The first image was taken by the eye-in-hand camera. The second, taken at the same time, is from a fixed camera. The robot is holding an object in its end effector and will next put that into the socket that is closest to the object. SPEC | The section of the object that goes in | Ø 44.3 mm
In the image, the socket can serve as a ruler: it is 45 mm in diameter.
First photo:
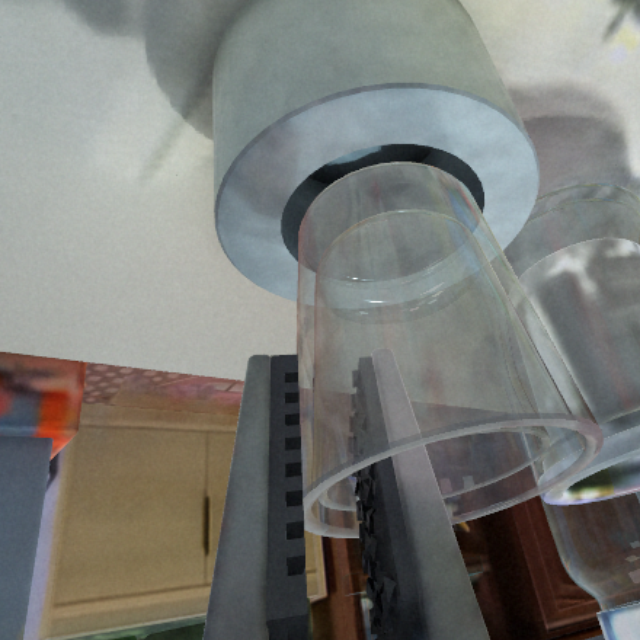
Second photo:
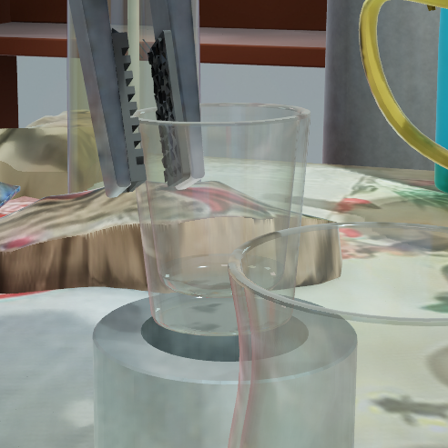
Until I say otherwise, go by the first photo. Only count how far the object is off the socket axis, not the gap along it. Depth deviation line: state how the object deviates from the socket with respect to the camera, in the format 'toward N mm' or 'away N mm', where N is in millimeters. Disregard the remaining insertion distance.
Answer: toward 2 mm
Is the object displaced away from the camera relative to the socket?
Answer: No
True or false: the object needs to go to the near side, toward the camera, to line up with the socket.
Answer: False
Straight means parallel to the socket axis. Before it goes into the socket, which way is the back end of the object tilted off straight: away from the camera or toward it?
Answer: The back end is tilted 3° toward the camera.
